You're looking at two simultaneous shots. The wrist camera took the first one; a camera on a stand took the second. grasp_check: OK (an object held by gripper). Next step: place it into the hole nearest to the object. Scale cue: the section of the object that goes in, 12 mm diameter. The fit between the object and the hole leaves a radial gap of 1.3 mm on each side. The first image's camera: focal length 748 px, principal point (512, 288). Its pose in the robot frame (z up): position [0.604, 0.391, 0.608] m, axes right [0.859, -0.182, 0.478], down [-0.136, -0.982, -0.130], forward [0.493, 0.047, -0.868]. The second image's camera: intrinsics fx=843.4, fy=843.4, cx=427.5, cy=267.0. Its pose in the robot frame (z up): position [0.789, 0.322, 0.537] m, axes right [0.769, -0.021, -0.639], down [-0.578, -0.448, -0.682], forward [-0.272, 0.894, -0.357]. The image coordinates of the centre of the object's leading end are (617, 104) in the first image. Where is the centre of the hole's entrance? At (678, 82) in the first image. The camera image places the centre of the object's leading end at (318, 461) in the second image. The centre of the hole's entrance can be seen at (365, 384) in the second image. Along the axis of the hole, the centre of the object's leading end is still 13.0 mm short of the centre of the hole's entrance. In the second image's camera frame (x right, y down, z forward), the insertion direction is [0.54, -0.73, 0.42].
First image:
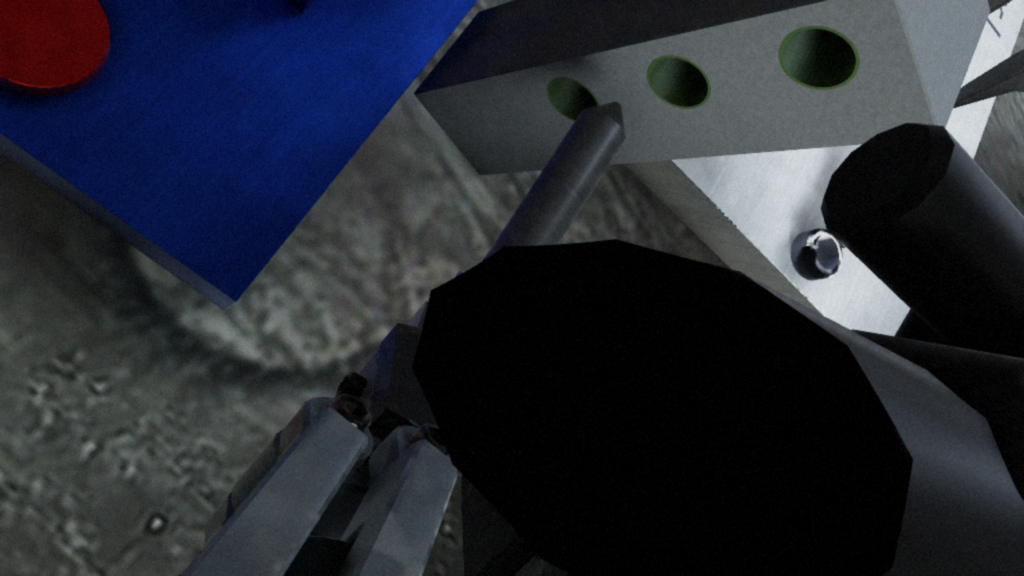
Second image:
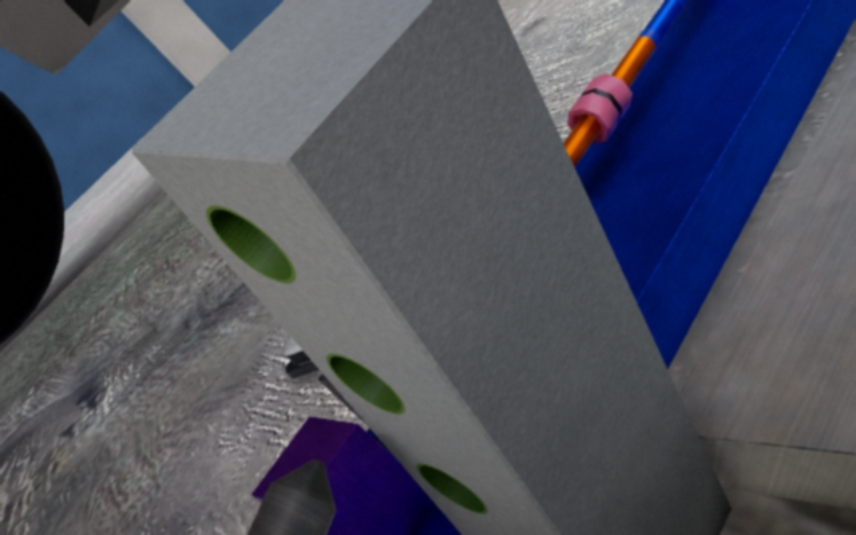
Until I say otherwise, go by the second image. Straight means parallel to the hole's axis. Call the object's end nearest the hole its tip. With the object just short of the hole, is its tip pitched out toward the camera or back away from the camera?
Out toward the camera

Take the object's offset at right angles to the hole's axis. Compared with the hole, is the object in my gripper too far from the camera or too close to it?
It's too far from the camera.

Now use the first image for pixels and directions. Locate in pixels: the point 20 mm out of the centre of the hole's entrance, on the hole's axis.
(642, 142)

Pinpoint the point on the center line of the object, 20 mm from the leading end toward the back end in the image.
(572, 173)

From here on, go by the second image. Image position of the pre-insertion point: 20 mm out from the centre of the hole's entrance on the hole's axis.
(292, 484)

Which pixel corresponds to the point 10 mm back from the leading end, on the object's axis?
(294, 518)

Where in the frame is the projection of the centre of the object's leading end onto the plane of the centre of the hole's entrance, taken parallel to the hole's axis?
(362, 401)

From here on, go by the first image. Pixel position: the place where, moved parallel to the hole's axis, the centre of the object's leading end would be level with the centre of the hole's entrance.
(641, 66)
